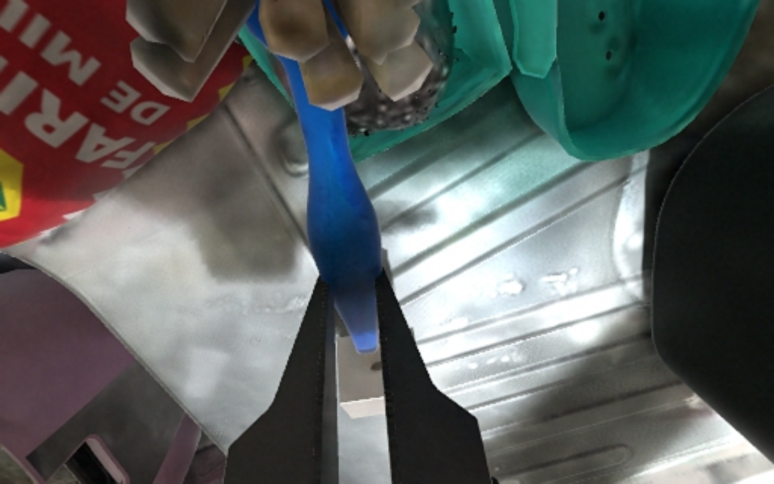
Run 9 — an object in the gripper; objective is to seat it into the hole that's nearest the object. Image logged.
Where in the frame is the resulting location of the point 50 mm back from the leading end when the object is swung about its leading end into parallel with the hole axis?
(352, 295)

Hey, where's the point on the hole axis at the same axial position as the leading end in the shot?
(379, 344)

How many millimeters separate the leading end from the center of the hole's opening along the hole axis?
17.2 mm

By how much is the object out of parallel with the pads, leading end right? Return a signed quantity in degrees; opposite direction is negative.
0

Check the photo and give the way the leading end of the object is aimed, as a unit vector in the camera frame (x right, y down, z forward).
[0.00, 0.47, 0.88]

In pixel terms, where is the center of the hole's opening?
(382, 356)

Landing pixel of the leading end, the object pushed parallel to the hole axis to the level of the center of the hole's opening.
(370, 359)

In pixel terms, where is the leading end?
(367, 347)

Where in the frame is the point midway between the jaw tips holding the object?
(352, 265)

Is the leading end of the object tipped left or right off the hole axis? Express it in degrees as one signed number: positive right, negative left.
-1

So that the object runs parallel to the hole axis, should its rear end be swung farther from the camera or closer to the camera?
Farther

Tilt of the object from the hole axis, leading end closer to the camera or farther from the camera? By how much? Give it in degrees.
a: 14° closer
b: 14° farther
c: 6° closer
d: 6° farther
d

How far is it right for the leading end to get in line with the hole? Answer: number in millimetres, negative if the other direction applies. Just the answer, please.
5.3

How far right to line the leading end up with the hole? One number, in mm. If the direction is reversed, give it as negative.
5.3
